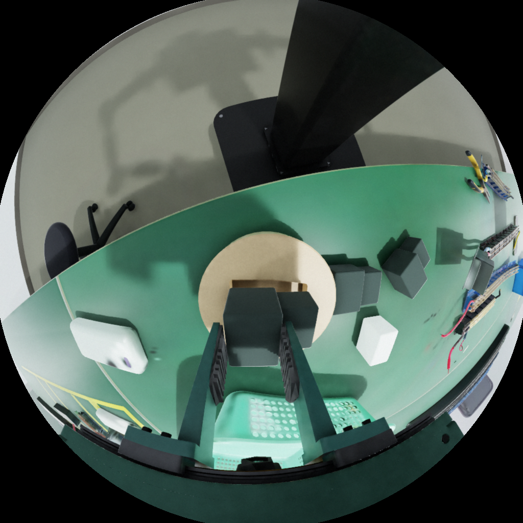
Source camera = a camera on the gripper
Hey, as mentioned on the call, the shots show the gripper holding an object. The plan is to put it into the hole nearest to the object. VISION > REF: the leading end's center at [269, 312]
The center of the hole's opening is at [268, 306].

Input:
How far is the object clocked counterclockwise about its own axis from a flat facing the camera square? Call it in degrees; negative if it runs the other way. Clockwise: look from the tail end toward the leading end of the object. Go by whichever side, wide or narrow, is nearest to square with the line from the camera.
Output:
-10
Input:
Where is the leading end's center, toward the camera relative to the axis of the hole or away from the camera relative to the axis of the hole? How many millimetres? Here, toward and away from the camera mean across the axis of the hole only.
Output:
0.2 mm toward
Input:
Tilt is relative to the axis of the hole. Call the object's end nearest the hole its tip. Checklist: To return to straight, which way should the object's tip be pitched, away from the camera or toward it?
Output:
The tip should be pitched 5° away from the camera.
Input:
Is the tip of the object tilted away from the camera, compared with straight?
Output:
No
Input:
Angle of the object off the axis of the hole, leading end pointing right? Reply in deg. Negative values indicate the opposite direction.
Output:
0
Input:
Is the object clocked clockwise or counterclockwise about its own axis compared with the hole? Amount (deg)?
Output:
1 deg clockwise
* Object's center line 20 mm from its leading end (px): [271, 327]
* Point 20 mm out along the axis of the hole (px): [270, 318]
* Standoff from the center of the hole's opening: 11.0 mm
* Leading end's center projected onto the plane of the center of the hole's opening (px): [268, 306]
